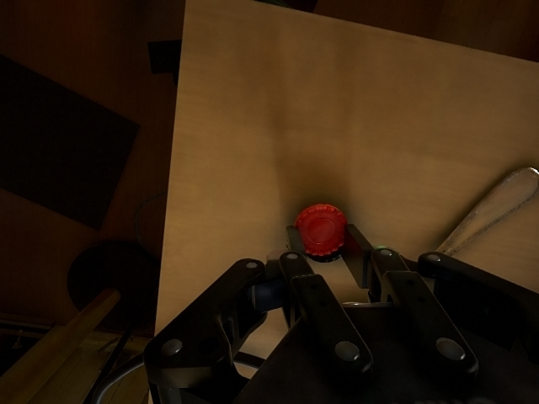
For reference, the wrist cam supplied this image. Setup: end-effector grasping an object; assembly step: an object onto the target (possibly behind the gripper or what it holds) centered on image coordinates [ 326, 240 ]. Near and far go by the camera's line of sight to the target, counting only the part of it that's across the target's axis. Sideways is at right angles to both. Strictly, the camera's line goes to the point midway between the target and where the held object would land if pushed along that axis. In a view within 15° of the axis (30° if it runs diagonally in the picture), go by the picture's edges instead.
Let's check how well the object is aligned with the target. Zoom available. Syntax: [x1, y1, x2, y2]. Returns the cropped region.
[250, 170, 370, 290]
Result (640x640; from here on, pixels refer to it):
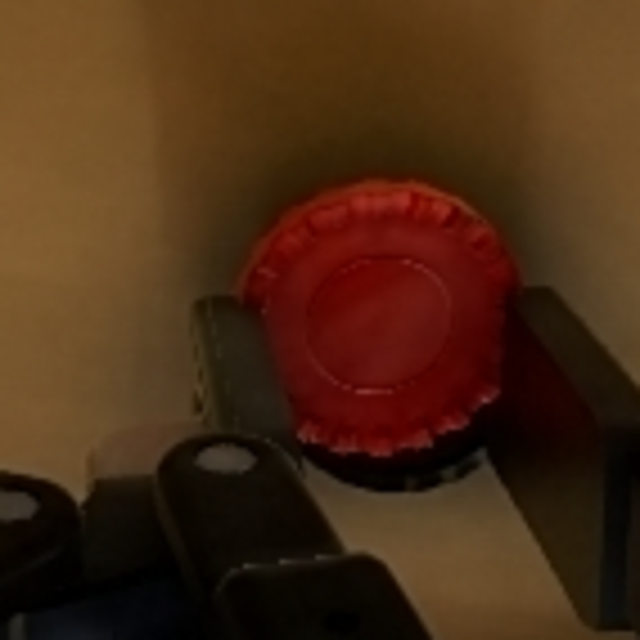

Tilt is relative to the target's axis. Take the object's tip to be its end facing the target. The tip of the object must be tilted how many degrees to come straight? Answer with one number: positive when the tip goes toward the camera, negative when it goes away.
-4°

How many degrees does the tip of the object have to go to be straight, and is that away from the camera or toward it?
4°, away from the camera

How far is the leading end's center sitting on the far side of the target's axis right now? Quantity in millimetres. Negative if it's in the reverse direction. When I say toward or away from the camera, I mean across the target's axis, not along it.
-10.2

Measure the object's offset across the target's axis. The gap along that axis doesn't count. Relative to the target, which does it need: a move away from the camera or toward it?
away

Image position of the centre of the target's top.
[406, 372]

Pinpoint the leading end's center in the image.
[372, 309]

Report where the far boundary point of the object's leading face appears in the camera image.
[430, 419]

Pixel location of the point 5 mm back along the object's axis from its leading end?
[382, 328]

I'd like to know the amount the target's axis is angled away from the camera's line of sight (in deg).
26

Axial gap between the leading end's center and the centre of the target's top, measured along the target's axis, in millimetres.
3.1 mm

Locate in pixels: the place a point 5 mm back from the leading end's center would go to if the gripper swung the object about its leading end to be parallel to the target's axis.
[381, 325]

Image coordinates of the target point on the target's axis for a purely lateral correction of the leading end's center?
[411, 383]

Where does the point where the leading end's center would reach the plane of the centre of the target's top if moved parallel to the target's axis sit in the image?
[367, 300]

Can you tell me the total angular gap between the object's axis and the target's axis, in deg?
4
